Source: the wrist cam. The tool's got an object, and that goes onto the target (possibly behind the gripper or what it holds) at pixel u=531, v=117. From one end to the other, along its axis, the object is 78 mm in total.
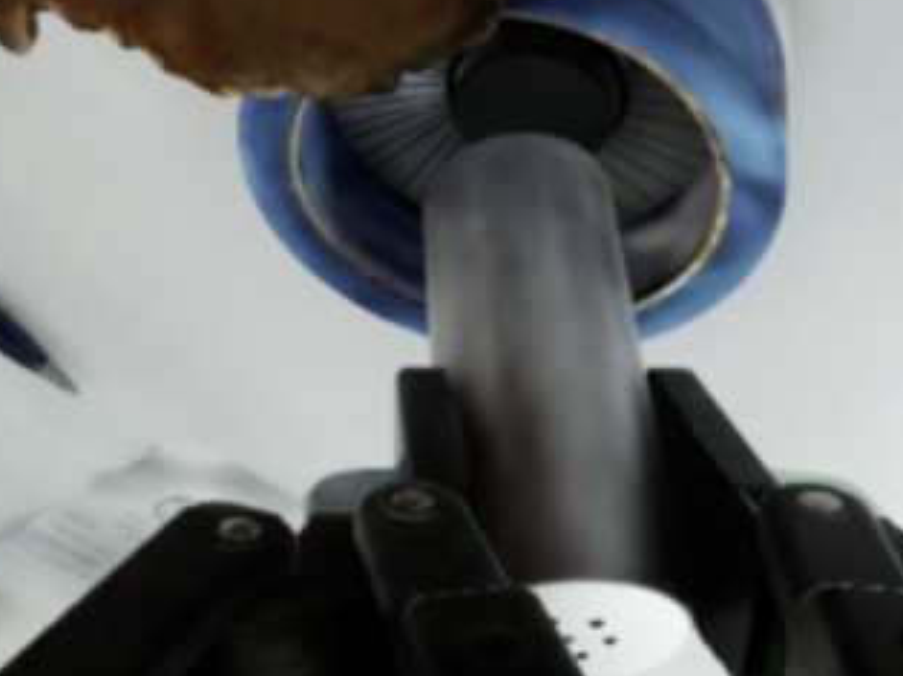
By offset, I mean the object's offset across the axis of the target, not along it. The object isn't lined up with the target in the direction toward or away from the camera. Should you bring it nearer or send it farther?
Nearer
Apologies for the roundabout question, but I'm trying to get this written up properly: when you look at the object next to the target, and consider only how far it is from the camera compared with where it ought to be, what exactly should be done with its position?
Move it closer to the camera
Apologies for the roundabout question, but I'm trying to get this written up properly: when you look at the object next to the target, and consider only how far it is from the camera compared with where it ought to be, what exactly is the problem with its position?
It's too far from the camera
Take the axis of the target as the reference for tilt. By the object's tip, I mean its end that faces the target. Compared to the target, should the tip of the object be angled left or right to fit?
Right.
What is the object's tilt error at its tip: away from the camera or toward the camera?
The tip is off by 3° away from the camera.
